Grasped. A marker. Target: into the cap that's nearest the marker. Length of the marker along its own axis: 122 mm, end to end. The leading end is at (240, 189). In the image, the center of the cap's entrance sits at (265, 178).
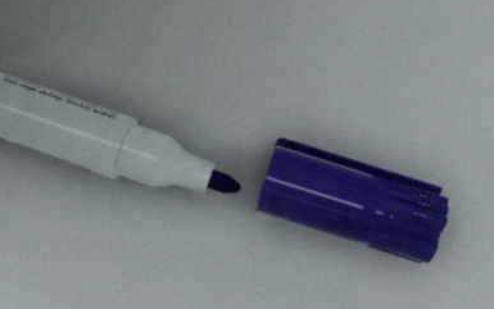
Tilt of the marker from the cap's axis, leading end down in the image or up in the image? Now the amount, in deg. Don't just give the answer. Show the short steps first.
Leading end at (240, 189)
50 mm back along its center line: (42, 119)
If it were straight, that would be at (45, 126)
The difference has a component of 5.9 px up in the image
At about 4.12 px/mm, that's 5.9 / 4.12 = 1.4 mm
Its back end leans asin(1.4 / 50) = 2° that way, so its leading end points down in the image
Final answer: down, 2°
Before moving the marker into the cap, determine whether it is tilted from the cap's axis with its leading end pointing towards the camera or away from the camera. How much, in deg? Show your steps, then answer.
Leading end at (240, 189)
50 mm back along its center line: (42, 119)
If it were straight, that would be at (45, 126)
The difference has a component of 6.5 px towards the camera
At about 1.58 px/mm, that's 6.5 / 1.58 = 4.1 mm
Its back end leans asin(4.1 / 50) = 5° that way, so its leading end points away from the camera
Final answer: away, 5°
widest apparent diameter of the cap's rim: 58 px
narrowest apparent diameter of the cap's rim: 2 px
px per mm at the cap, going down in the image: 4.4
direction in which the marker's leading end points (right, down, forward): [0.94, 0.32, -0.12]
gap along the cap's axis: 4.7 mm
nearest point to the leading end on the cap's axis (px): (245, 172)
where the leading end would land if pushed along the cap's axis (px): (260, 195)
